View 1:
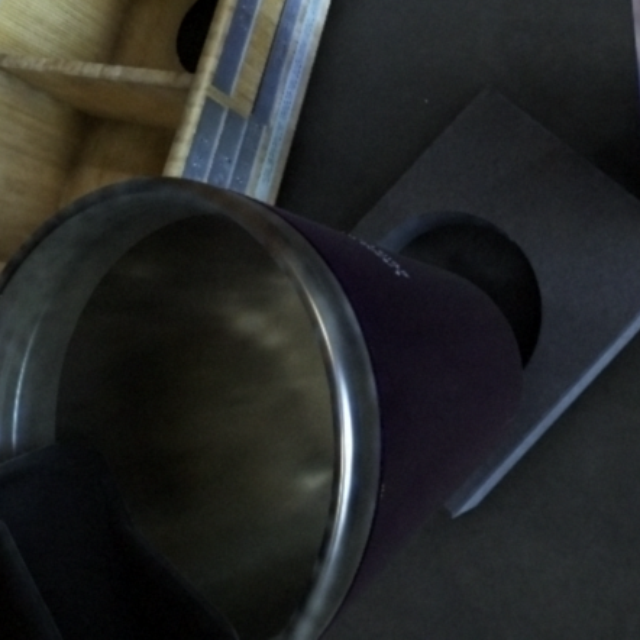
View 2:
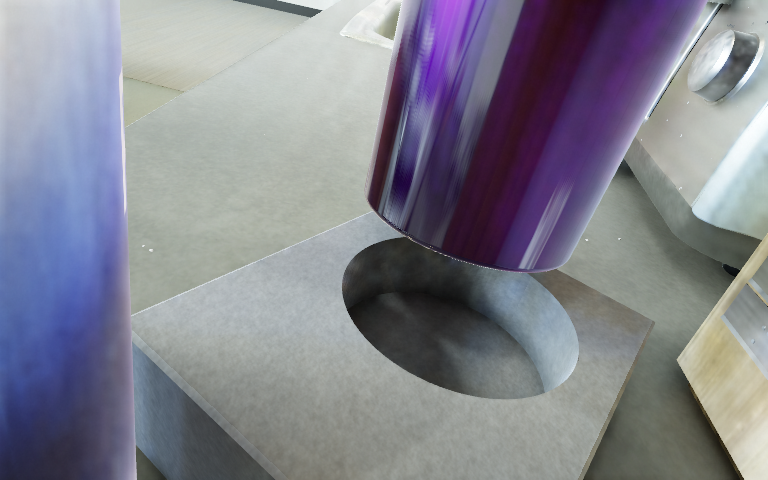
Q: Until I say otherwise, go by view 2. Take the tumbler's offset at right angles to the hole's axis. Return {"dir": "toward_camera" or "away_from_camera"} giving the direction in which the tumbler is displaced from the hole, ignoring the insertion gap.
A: {"dir": "away_from_camera"}

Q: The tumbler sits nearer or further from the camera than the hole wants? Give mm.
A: Further, 22 mm.

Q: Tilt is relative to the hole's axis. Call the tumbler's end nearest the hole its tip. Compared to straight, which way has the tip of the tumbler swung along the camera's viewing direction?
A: Toward the camera

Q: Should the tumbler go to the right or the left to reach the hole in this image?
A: The right

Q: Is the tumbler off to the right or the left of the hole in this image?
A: The left
